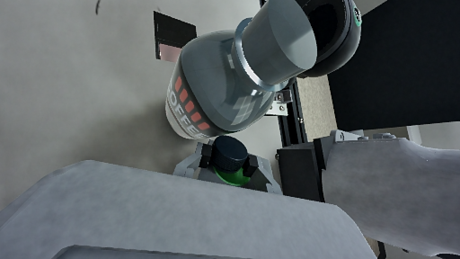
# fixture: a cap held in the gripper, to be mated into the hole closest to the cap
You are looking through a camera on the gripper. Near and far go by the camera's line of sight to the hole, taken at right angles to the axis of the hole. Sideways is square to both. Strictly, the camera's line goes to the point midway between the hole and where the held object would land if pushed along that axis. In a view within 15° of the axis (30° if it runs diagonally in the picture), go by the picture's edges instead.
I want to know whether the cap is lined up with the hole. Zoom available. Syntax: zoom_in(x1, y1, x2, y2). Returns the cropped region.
zoom_in(180, 100, 290, 210)
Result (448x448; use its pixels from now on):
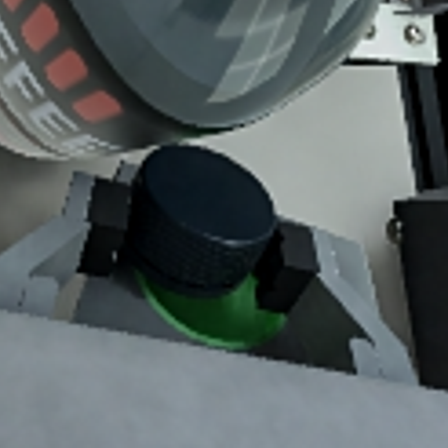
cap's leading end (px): (184, 239)
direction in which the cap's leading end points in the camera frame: [-0.39, 0.79, 0.47]
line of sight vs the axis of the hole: 45°
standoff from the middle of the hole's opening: 4.3 mm
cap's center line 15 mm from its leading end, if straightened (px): (204, 201)
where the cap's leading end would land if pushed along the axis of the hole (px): (178, 249)
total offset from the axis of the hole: 11.1 mm
